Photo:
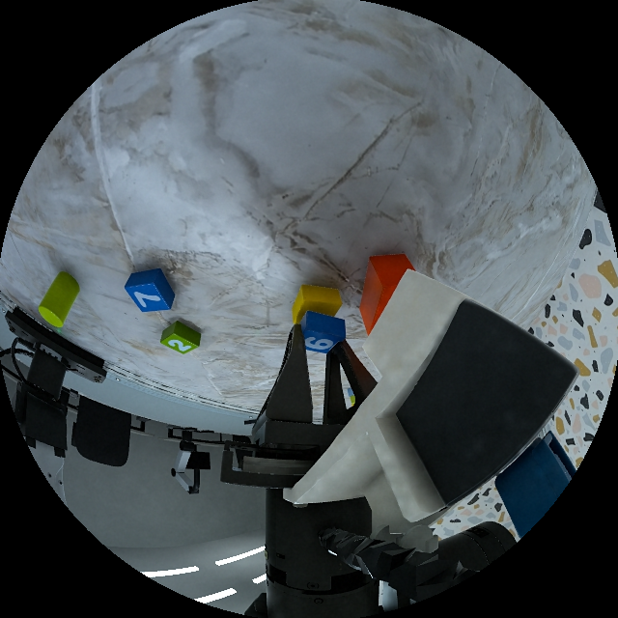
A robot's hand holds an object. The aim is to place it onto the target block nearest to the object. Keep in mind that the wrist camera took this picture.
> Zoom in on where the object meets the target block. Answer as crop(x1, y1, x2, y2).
crop(270, 270, 370, 370)
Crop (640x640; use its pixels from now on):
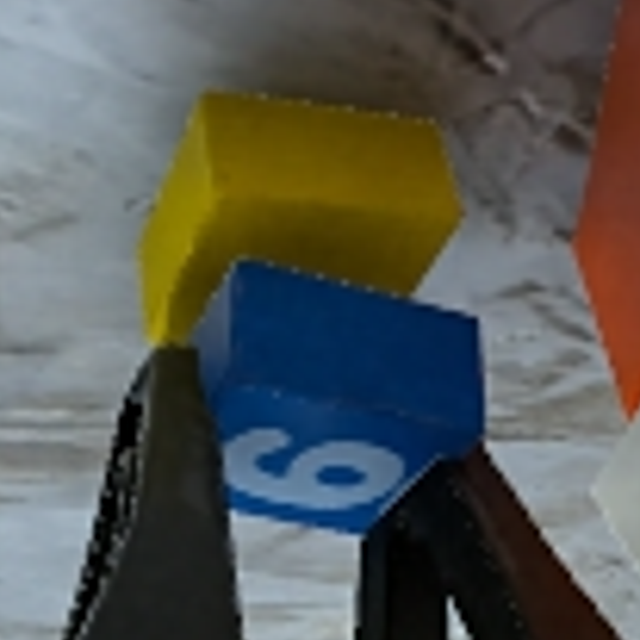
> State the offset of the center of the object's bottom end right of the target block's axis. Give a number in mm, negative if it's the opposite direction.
+0.1
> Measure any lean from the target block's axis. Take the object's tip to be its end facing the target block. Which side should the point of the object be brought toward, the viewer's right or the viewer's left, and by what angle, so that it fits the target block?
The viewer's left, 10°
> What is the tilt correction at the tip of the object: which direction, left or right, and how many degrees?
Left, 10°
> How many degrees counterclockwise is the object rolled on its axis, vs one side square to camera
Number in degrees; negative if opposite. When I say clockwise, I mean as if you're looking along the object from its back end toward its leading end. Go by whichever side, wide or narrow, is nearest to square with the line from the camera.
-22
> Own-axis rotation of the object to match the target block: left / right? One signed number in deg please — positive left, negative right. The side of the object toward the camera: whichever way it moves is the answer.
+2
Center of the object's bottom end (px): [313, 349]
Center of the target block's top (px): [301, 286]
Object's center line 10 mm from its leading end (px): [312, 428]
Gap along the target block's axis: 6.4 mm
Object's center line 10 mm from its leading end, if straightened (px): [327, 427]
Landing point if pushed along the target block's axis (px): [304, 302]
